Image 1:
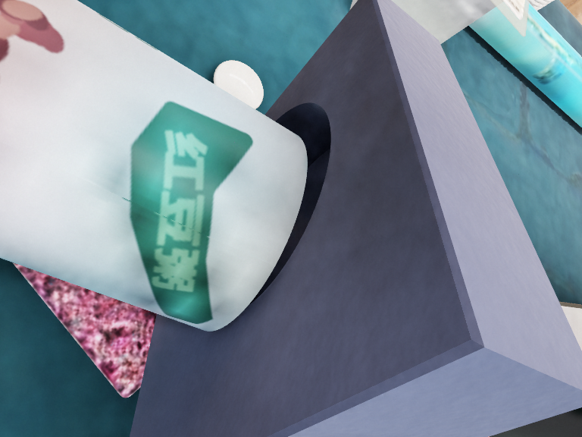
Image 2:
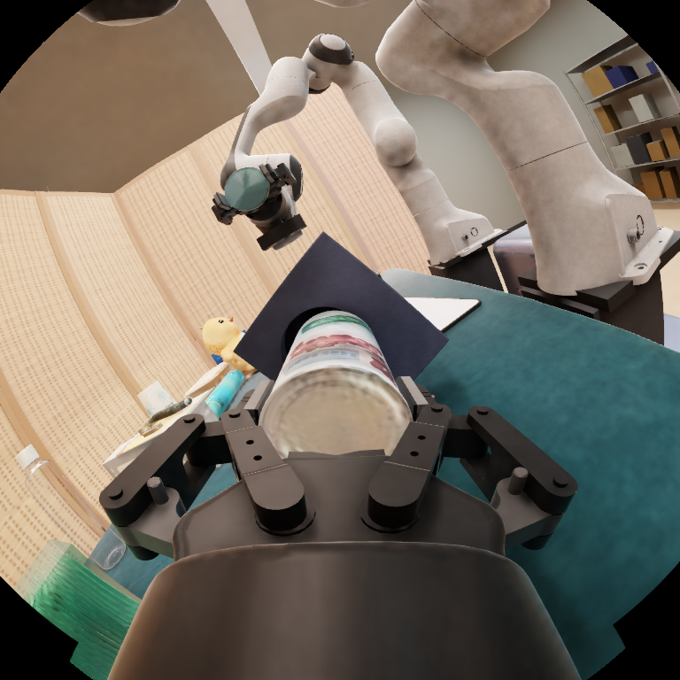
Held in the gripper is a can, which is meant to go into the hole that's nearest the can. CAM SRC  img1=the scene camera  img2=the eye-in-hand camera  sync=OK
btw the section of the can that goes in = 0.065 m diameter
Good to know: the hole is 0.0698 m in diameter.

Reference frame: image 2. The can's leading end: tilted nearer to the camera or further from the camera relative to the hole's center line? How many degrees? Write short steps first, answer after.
If it were straight, the can would be seen about 18° from end-on
It's seen about 19° from end-on
Its rear end leans 19 - 18 = 1° further from the camera, so its leading end points nearer to the camera
Final answer: nearer, 1°
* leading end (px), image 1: (243, 227)
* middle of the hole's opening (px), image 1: (257, 204)
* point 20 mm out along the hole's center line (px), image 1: (199, 176)
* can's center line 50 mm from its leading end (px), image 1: (79, 150)
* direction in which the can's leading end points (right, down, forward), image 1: [0.81, 0.41, 0.42]
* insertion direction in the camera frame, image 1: [0.81, 0.40, 0.44]
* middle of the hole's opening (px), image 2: (324, 351)
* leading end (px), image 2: (335, 351)
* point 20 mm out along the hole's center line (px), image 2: (324, 359)
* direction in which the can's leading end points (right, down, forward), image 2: [-0.02, -0.28, 0.96]
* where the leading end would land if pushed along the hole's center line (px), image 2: (335, 351)
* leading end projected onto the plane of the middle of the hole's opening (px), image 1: (245, 228)

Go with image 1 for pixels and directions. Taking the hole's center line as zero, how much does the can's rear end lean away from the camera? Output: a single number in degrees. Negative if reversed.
1

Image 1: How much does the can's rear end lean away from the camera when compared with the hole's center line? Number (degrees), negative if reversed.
1
